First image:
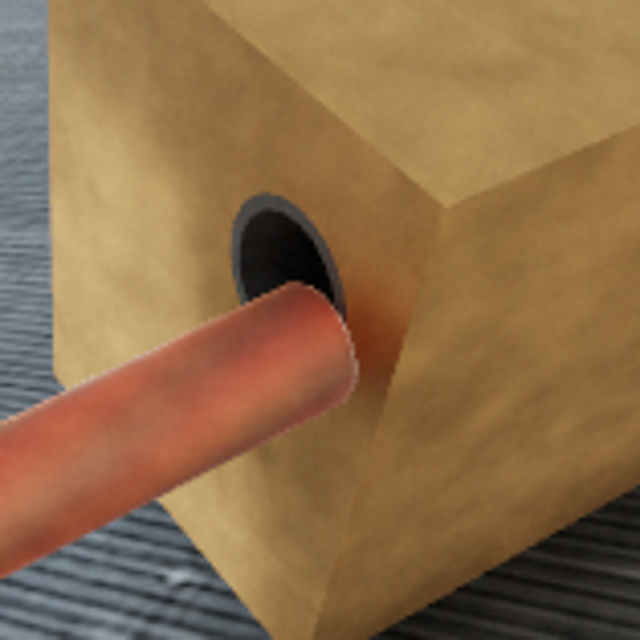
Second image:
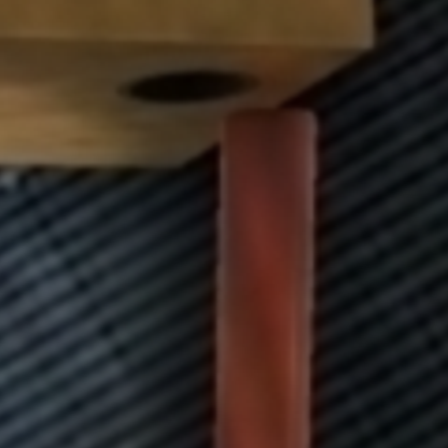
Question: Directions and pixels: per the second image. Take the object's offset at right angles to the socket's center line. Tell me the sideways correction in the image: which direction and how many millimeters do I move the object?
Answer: Left, 6.9 mm
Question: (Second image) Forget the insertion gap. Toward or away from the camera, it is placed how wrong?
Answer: Too far away from the camera
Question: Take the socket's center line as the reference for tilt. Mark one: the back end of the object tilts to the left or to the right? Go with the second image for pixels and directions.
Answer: left
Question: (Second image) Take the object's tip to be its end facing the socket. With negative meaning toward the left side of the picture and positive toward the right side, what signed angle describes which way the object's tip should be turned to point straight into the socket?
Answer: -4°
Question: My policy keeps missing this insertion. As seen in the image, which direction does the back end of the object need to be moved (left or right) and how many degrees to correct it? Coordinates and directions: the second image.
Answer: Right, 4 degrees
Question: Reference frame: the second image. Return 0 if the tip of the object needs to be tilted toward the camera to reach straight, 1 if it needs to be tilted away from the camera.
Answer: 1
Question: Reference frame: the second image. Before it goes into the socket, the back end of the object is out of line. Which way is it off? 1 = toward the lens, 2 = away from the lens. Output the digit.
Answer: 2
